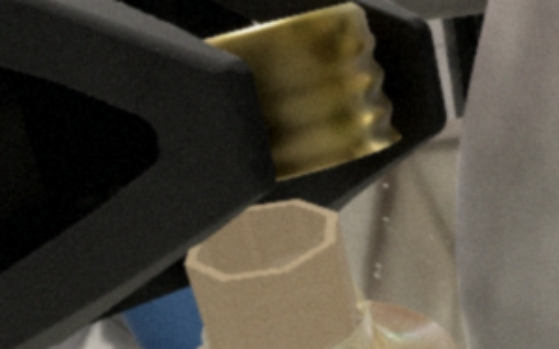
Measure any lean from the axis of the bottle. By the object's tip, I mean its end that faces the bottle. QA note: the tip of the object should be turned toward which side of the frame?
Left
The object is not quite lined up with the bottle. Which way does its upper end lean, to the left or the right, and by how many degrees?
To the left, 2°
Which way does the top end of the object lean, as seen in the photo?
Left
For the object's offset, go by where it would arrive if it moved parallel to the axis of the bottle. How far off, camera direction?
4.9 mm too far from the camera.
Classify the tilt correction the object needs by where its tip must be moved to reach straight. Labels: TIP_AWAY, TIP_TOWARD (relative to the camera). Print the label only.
TIP_AWAY
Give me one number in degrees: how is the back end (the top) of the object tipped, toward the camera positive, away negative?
-18°
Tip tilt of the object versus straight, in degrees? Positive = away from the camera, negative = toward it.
-18°
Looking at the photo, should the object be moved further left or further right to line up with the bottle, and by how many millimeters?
Further left, 7.6 mm
